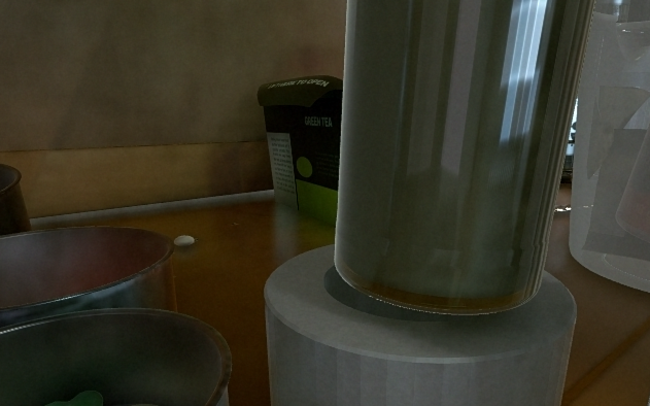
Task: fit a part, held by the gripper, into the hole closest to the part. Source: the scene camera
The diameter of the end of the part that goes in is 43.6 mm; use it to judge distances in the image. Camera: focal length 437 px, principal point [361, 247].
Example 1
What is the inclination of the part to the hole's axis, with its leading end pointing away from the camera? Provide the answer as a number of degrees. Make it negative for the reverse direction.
-1
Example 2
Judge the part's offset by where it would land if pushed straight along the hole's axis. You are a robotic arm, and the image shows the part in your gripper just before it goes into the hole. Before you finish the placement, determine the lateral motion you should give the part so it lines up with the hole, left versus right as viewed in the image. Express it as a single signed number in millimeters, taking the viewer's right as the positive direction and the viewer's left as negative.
-4.1 mm
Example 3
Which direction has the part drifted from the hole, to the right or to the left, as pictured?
It has drifted to the right.
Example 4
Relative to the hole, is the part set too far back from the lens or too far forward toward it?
Too far forward toward the lens, 8.5 mm.
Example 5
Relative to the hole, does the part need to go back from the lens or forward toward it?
Back from the lens, 8.5 mm.
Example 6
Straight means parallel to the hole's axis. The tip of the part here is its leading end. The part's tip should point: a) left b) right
b
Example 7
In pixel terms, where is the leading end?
[433, 274]
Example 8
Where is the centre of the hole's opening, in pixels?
[414, 279]
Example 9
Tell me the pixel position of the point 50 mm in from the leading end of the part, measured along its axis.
[463, 22]
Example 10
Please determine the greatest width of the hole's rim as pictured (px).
187 px
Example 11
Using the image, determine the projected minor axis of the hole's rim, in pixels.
70 px
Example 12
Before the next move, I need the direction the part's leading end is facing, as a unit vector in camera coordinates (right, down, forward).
[-0.06, 0.95, 0.30]
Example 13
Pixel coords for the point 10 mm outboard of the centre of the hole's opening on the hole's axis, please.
[416, 239]
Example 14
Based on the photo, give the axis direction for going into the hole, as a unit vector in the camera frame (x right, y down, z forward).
[-0.01, 0.95, 0.30]
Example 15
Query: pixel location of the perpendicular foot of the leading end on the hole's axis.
[415, 260]
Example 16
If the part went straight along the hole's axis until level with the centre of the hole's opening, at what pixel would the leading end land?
[431, 294]
